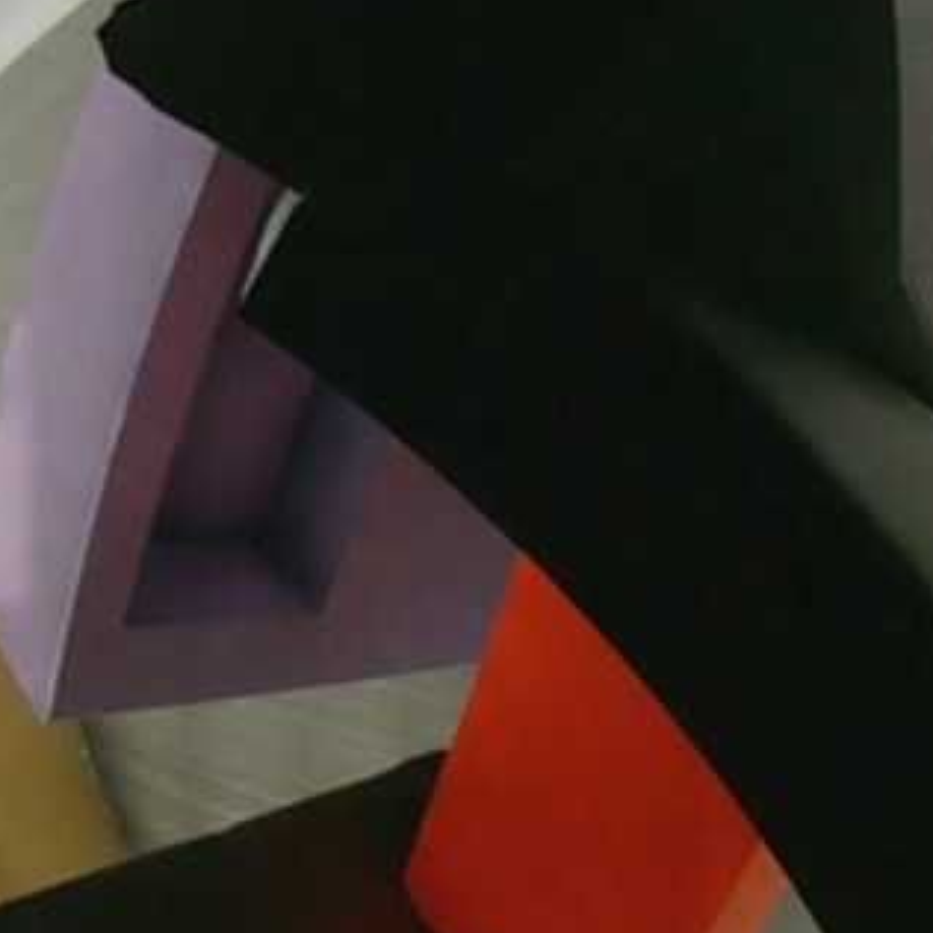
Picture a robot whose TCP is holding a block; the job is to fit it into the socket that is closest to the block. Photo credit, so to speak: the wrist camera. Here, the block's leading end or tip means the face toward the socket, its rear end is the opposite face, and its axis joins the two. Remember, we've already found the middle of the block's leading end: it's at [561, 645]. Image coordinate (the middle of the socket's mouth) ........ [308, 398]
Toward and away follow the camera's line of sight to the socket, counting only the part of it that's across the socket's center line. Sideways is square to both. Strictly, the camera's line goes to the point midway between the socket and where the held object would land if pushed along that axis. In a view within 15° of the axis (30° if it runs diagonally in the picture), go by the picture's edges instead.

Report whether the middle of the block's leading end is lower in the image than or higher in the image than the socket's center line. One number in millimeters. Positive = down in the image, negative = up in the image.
3.0
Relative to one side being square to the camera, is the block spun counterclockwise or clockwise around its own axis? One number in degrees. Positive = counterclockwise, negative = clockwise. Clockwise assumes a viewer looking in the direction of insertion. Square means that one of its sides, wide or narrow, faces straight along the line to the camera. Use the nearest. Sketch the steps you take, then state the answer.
Across its leading end, its midline runs from [476, 860] to [663, 380]
Square to the camera, that would run from [414, 875] to [704, 413]
So it's rolled about 24° counterclockwise
Answer: 24
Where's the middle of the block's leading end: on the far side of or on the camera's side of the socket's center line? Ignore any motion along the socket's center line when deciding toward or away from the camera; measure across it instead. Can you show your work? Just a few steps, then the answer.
Leading end at [561, 645], socket at [308, 398]
Gap along the axis ≈ 29.9 mm
Pushed straight in, it lands at [363, 482]
Its miss has a component of 94.6 px away from the camera
Scale that way ≈ 6.88 px/mm
Offset = 94.6 / 6.88 = 13.8 mm
Answer: Far side
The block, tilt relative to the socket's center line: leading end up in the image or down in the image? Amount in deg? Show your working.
Leading end at [561, 645]
10 mm back along its center line: [652, 701]
If it were straight, that would be at [644, 712]
The difference has a component of 13.2 px up in the image
At about 11.89 px/mm, that's 13.2 / 11.89 = 1.1 mm
Its rear end leans asin(1.1 / 10) = 6° that way, so its leading end points down in the image
Answer: Down, 6°
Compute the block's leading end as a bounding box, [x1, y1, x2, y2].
[391, 362, 723, 900]
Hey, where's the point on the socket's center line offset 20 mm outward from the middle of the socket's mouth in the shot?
[440, 502]
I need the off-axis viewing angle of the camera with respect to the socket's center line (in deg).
43°
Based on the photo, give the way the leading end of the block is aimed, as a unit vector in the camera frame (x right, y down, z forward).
[-0.76, -0.43, 0.49]
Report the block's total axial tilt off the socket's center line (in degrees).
6°
